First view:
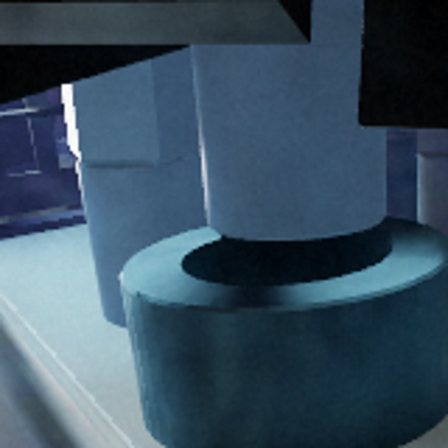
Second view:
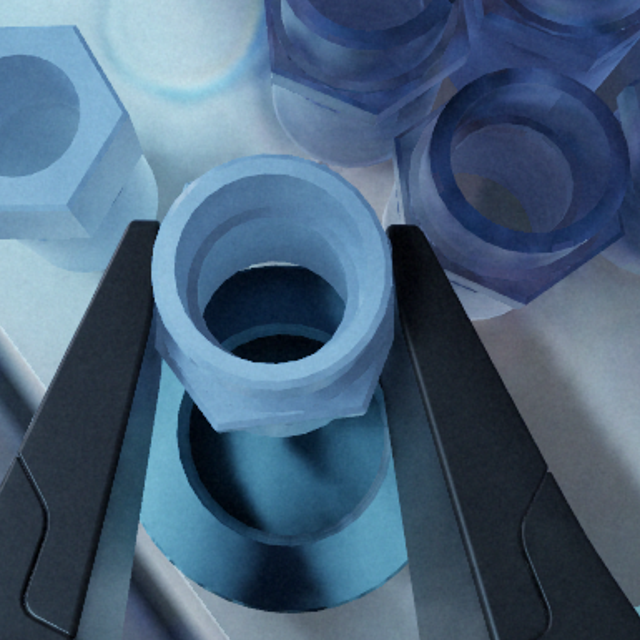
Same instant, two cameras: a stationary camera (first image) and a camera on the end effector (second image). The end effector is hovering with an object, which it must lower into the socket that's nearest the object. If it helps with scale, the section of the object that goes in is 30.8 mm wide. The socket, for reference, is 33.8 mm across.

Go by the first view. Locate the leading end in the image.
(297, 221)
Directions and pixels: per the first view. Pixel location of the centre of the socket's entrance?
(286, 253)
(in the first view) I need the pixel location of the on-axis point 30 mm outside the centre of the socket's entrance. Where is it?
(269, 53)
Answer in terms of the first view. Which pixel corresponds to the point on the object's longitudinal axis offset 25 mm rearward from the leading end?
(288, 68)
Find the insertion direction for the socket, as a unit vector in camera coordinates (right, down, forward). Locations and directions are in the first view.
[0.08, 0.90, 0.42]
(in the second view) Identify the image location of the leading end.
(276, 337)
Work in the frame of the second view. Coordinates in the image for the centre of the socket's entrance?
(283, 431)
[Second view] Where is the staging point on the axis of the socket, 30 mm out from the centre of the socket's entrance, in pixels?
(279, 429)
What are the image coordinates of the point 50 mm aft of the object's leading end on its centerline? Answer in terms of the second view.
(271, 276)
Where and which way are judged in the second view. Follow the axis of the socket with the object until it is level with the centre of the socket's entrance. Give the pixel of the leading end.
(276, 338)
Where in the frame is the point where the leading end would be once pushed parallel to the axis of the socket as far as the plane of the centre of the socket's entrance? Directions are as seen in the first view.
(297, 229)
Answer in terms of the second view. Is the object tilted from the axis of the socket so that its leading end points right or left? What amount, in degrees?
left, 1°
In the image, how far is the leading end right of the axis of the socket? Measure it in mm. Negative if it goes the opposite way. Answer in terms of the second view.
-0.8
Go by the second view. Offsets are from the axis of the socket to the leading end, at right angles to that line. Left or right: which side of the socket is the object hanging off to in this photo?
left
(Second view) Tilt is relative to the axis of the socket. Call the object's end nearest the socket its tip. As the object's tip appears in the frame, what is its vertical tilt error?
Tip tilted down
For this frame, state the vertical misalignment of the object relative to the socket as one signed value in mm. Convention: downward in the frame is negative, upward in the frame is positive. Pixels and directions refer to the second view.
+14.5 mm
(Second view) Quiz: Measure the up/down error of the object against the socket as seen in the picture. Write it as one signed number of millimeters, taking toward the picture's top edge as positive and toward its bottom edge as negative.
+14.5 mm
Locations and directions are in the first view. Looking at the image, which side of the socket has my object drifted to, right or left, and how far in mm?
Right, 2.2 mm
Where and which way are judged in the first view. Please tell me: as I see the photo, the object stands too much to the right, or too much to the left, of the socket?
Too much to the right
